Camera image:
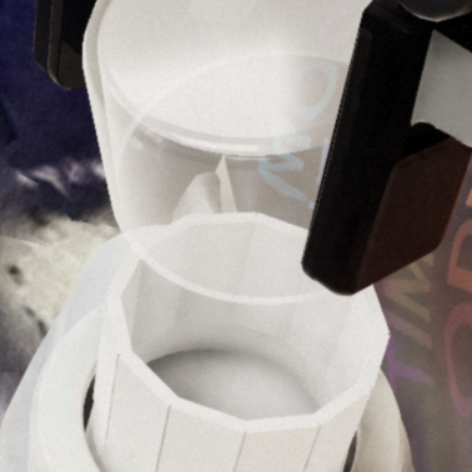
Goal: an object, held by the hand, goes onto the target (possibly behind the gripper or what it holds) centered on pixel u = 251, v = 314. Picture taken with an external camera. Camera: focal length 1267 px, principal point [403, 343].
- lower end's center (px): [278, 168]
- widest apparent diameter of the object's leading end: 335 px
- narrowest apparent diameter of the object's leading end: 253 px
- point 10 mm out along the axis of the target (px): [263, 267]
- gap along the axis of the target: 16.4 mm
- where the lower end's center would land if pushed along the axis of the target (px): [257, 248]
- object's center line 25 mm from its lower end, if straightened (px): [315, 23]
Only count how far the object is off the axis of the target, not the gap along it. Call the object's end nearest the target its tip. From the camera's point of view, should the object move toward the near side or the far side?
Toward the near side.
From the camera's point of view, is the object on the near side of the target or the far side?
The far side.
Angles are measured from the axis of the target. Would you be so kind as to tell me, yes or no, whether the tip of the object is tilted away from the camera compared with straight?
Yes
